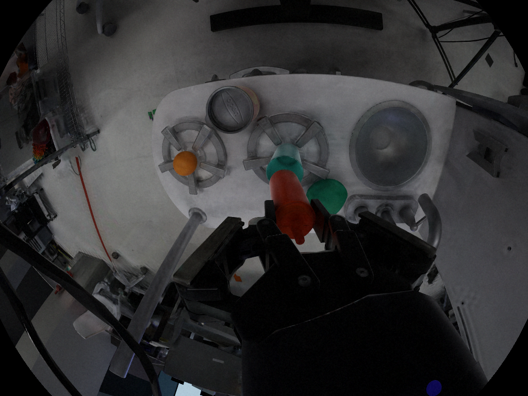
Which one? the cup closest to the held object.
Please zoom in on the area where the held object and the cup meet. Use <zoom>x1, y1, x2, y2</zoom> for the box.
<zoom>170, 100, 340, 270</zoom>
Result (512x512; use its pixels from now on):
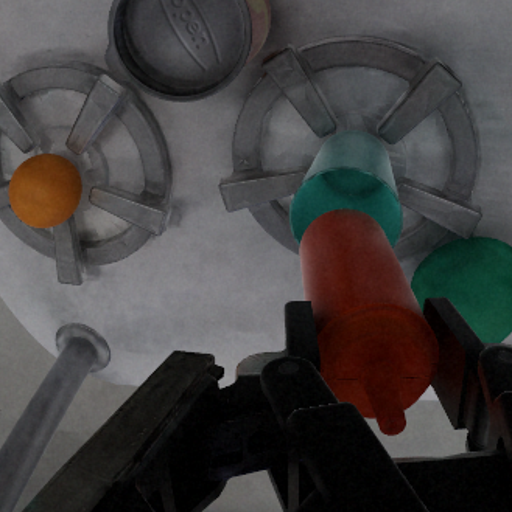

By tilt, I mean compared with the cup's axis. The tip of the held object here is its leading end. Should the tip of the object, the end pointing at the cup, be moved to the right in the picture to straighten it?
Yes

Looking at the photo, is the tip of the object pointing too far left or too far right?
It's pointing too far left.

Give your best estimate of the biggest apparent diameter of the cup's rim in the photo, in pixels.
109 px

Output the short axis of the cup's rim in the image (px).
96 px

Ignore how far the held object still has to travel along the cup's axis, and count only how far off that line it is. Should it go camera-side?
Yes.

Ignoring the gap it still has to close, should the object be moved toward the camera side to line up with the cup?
Yes

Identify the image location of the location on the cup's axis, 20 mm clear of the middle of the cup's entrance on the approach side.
(342, 242)

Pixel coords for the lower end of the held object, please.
(343, 250)

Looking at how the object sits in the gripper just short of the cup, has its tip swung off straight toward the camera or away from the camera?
Its tip has swung 9.5° away from the camera.

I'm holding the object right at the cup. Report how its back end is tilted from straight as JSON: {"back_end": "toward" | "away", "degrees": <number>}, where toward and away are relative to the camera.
{"back_end": "toward", "degrees": 9.5}

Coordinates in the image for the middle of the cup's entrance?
(345, 220)

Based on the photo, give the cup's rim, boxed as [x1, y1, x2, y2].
[291, 169, 400, 267]

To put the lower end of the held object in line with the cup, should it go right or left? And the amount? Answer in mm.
left, 0.8 mm

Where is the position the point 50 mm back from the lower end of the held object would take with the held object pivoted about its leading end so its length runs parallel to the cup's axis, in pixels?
(333, 325)

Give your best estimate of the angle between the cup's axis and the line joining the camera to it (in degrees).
26.6°

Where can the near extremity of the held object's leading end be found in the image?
(348, 207)

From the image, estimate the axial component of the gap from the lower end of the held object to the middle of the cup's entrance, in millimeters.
22.6 mm

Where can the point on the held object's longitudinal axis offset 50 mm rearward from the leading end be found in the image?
(359, 306)

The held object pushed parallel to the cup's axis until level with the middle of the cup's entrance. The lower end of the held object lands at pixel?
(347, 224)

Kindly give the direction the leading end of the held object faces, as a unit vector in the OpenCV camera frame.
[-0.01, -0.42, 0.91]
